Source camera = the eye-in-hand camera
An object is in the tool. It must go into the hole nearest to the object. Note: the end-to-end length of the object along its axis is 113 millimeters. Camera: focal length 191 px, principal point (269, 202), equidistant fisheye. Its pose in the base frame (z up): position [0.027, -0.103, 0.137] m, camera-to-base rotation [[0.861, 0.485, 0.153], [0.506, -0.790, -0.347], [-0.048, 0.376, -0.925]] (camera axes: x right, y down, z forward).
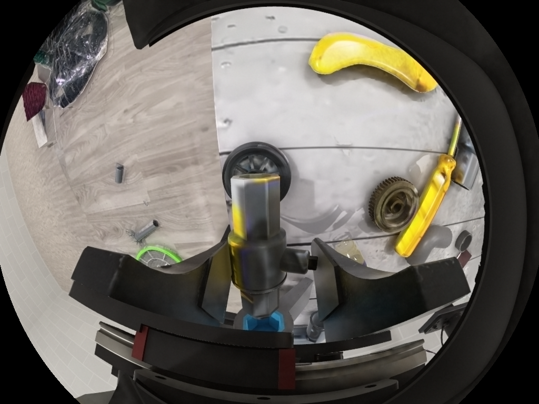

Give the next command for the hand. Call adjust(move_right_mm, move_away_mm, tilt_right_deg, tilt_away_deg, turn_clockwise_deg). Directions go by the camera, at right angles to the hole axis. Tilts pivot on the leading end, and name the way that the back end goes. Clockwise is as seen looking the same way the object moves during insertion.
adjust(1.8, -2.7, 1, -9, 0)

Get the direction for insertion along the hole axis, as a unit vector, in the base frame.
[0.50, -0.87, 0.00]

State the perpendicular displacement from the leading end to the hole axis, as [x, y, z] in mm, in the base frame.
[1.8, 1.0, 2.5]

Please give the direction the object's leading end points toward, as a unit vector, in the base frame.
[0.52, -0.84, 0.15]

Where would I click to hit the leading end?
(261, 310)

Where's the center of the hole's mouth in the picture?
(263, 323)

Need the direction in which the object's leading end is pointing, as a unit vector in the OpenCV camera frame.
[0.01, 0.97, 0.23]

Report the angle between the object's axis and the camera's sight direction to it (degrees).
43.9 degrees

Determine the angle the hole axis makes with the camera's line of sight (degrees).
31.4 degrees

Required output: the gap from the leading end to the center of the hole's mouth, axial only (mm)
18 mm

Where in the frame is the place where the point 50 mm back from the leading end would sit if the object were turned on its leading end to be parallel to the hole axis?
(259, 269)

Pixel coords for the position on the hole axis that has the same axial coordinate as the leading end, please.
(263, 312)

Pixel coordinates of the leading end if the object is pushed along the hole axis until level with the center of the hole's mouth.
(261, 320)

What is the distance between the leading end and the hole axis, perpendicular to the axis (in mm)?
3 mm
